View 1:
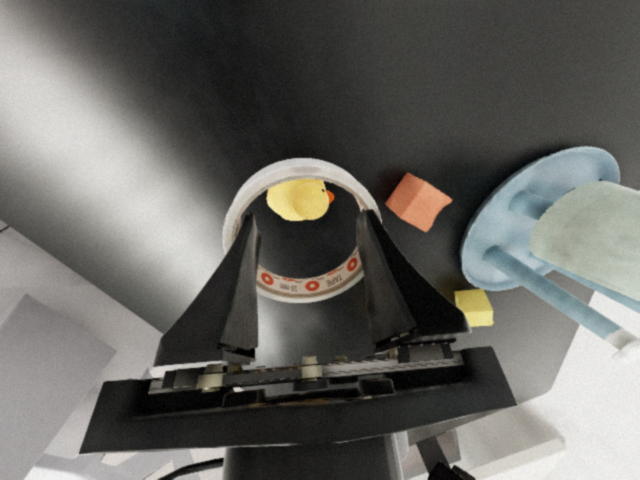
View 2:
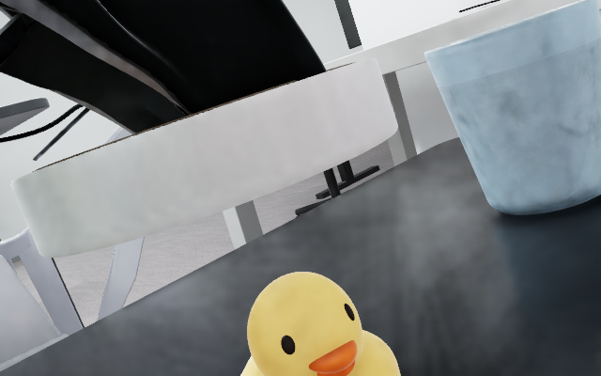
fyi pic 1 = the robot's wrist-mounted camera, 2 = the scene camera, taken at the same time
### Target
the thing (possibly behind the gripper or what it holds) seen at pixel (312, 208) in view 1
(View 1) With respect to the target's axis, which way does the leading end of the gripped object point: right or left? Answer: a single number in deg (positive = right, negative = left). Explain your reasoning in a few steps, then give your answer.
Leading end at (304, 231)
10 mm back along its center line: (305, 239)
If it were straight, that would be at (305, 239)
The difference has a component of 0.2 px left
At about 1.68 px/mm, that's 0.2 / 1.68 = 0.1 mm
Its back end leans asin(0.1 / 10) = 1° that way, so its leading end points right
Final answer: 1
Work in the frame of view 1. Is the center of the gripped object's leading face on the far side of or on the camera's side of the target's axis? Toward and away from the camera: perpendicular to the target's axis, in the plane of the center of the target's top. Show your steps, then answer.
View 1: leading end at (304, 231), target at (312, 208)
View 2: leading end at (225, 187), target at (287, 279)
Let g be the gap along the axis, d the offset away from view 1's camera, and s the offset to the right in view 1
s ≈ -10.1 mm
In view 1 it looks 12.1 mm out along the axis: 0.4 g + 0.91 d + 0.07 s = 12.1
In view 2 it looks 26.5 mm out along the axis: 0.96 g - 0.12 d - 0.26 s = 26.5
Solving: g = 25.2 mm, d = 3.0 mm
Final answer: far side
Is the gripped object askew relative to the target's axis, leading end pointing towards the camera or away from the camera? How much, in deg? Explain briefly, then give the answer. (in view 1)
If it were straight, the gripped object would be seen about 29° from end-on
It's seen about 29° from end-on
Its back end leans 29 - 29 = 0°
Final answer: 0°
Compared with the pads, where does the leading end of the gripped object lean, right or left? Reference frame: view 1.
left
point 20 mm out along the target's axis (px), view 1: (317, 219)
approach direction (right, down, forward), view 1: [-0.17, -0.50, 0.85]
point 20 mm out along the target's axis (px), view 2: (261, 202)
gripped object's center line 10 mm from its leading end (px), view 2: (211, 148)
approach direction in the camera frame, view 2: [0.31, 0.94, 0.15]
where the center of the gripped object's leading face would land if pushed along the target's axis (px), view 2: (258, 280)
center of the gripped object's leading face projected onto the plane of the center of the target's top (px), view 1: (300, 215)
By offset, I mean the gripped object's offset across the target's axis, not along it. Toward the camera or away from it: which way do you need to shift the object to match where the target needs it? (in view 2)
Toward
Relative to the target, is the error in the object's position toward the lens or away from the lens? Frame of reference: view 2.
Away from the lens
